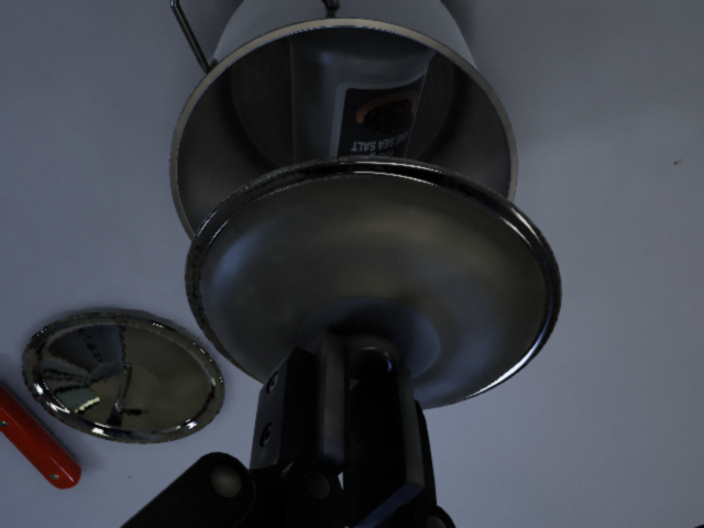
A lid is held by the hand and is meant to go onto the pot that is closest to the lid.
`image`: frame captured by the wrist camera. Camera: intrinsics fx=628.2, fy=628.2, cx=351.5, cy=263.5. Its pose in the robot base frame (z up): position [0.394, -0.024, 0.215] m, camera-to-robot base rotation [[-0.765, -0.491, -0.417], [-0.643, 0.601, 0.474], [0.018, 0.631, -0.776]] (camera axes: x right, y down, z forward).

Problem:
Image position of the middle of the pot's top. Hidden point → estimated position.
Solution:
[344, 193]
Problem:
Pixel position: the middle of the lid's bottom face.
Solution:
[369, 308]
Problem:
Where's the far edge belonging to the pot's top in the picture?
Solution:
[350, 318]
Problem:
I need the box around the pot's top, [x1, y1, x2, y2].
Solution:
[169, 17, 516, 317]
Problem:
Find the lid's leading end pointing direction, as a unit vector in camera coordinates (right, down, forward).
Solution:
[0.07, -0.70, 0.71]
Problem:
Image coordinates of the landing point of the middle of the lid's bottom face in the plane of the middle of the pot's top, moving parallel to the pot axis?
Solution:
[365, 245]
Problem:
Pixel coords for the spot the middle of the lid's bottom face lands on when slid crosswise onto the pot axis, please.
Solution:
[345, 253]
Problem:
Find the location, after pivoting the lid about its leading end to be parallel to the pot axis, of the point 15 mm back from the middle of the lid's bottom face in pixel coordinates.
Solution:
[372, 351]
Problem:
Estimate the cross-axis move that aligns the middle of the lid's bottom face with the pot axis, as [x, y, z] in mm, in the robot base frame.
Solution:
[16.5, -10.0, 0.0]
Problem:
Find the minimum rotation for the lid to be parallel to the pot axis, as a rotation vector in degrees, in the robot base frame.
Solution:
[8, 0, 0]
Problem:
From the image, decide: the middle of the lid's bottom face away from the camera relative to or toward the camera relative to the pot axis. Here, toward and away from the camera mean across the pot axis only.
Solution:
Away
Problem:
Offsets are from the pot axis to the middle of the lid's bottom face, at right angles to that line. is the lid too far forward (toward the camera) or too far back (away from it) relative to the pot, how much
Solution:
too far back, 18 mm
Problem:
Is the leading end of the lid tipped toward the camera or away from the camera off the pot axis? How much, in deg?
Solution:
Toward, 6°
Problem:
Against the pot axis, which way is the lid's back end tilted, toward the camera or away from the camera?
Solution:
Away
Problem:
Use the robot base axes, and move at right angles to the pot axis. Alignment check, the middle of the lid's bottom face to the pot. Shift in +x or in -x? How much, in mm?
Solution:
+x, 16 mm
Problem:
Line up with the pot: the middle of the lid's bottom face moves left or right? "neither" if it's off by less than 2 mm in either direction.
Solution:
Left
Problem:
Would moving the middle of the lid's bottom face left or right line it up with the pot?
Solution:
Left
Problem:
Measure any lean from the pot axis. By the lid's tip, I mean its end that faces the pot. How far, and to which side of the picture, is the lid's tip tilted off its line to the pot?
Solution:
5° to the right
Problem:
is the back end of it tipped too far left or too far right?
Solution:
left
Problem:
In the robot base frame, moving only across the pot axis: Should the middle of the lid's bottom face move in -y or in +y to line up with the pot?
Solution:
-y
